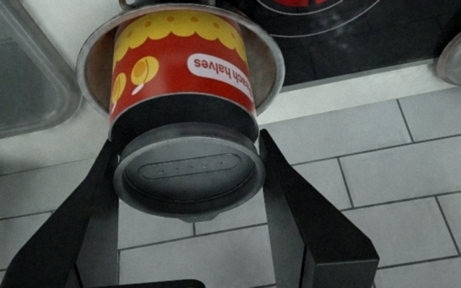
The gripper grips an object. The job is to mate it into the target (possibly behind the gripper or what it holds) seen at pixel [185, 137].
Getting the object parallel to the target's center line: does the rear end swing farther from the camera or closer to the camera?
Farther
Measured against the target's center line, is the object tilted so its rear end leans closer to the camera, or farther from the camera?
Closer
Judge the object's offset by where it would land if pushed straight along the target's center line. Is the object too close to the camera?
No.
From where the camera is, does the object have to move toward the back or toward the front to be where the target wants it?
front
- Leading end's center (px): (189, 164)
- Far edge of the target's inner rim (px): (187, 171)
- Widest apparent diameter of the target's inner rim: 144 px
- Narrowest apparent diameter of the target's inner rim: 78 px
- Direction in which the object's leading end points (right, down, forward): [-0.10, -0.80, 0.59]
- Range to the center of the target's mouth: 19.0 cm
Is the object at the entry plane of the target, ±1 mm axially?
No
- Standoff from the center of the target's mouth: 9.0 mm
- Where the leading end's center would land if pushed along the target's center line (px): (188, 147)
